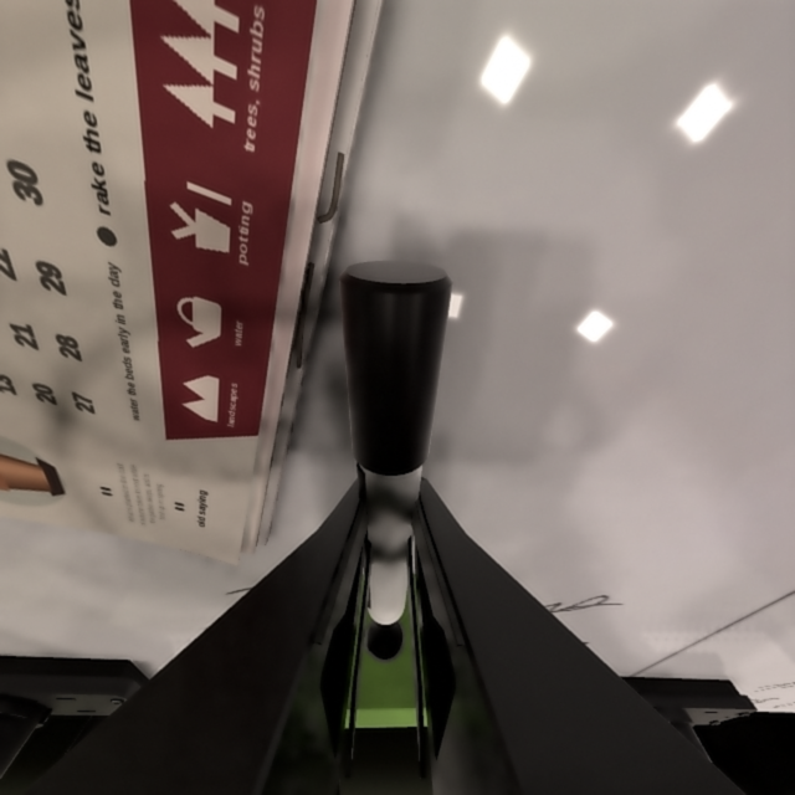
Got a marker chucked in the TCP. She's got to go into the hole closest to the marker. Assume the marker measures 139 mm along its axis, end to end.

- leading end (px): [386, 603]
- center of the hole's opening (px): [384, 637]
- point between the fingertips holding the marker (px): [389, 492]
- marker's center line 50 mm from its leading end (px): [387, 544]
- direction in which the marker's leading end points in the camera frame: [-0.04, 0.82, 0.58]
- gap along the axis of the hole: 31.7 mm
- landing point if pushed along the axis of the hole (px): [384, 631]

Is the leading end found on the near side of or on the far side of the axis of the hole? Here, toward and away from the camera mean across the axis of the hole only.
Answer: far side

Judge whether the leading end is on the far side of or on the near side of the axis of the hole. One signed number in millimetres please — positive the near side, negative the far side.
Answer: -2.4

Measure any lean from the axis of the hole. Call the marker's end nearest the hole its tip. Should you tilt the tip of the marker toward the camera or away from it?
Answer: toward

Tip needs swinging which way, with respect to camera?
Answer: Toward the camera.

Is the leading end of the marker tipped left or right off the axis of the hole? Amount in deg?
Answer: right, 0.3°
